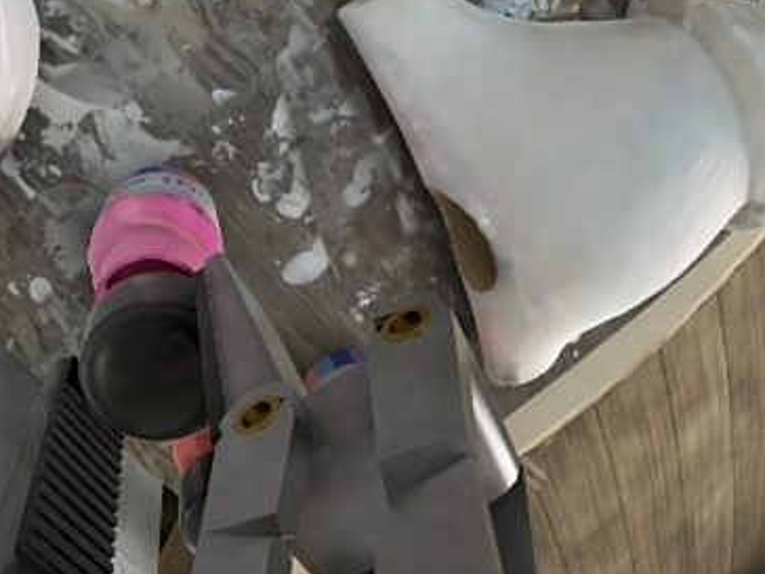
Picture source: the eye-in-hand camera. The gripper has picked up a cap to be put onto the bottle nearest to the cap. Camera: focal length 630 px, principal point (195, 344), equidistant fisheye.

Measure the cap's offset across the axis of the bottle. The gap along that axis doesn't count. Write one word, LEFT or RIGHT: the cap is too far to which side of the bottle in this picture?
RIGHT

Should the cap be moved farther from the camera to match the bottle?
No

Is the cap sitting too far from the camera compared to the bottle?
Yes

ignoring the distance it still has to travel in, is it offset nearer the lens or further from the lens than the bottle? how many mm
further from the lens, 6.5 mm
